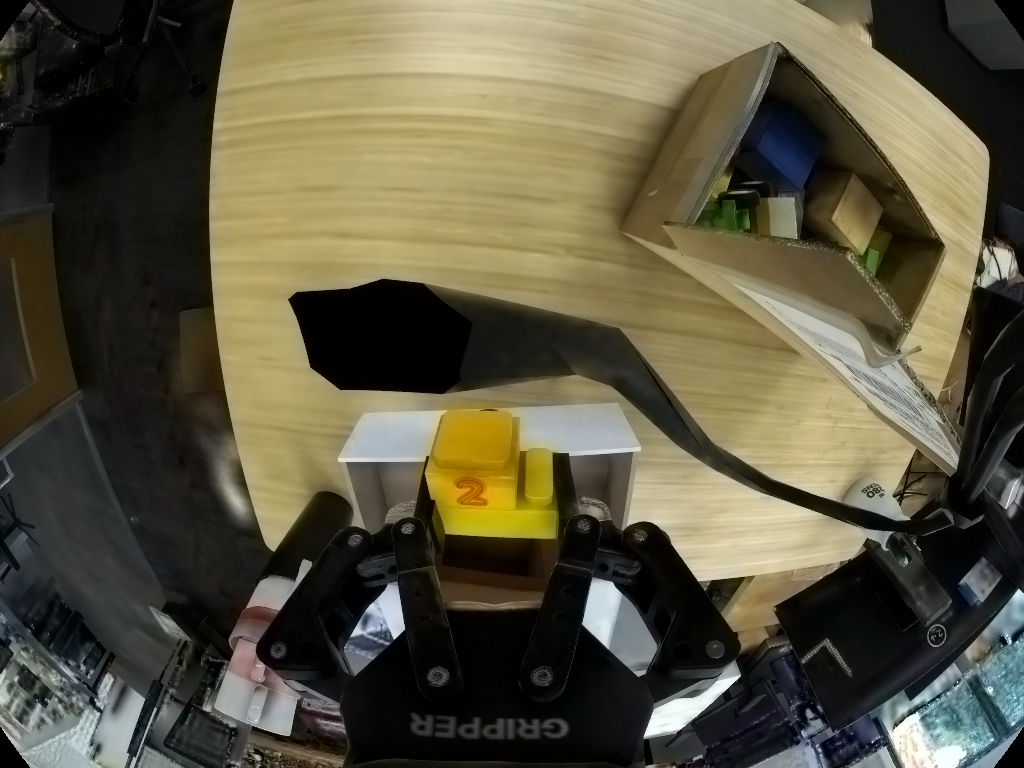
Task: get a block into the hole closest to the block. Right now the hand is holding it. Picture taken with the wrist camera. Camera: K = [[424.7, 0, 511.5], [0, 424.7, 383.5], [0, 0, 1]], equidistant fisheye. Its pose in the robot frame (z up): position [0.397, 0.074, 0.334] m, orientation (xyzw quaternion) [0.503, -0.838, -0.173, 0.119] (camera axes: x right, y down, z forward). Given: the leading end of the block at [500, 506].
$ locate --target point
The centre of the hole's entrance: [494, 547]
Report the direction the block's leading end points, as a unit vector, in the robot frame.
[-0.88, 0.43, -0.21]

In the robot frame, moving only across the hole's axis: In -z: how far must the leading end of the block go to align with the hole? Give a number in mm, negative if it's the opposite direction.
10

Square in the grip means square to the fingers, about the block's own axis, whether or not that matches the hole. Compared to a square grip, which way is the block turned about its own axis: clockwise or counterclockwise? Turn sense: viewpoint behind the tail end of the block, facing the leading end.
clockwise

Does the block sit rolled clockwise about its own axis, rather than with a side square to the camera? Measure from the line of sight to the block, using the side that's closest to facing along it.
yes

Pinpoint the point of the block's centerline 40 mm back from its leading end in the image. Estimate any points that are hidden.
[496, 440]

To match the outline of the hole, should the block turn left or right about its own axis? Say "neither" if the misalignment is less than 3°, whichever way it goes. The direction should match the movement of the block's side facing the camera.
right

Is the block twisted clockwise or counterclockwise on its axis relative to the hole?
clockwise

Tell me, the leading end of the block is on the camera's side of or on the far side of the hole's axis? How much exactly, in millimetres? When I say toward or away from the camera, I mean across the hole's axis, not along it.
camera's side, 11 mm

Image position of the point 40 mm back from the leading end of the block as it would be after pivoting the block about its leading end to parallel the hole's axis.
[522, 428]

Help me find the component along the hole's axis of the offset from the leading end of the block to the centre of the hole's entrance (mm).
36 mm

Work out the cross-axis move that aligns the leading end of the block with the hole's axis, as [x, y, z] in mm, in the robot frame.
[-3.2, -3.7, -10.5]

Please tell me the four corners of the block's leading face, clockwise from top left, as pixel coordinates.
[451, 476], [555, 480], [556, 539], [439, 533]

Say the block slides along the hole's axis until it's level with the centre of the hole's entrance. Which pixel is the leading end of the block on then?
[484, 561]

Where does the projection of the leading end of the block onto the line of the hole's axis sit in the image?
[510, 493]

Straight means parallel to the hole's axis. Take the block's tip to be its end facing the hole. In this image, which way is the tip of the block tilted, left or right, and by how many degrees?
Right, 12 degrees

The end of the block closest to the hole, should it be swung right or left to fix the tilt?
It should be swung left.

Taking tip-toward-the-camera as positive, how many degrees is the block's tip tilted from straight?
-15 degrees

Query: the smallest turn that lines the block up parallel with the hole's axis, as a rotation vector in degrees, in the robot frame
[8, 9, -14]

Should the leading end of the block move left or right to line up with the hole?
right
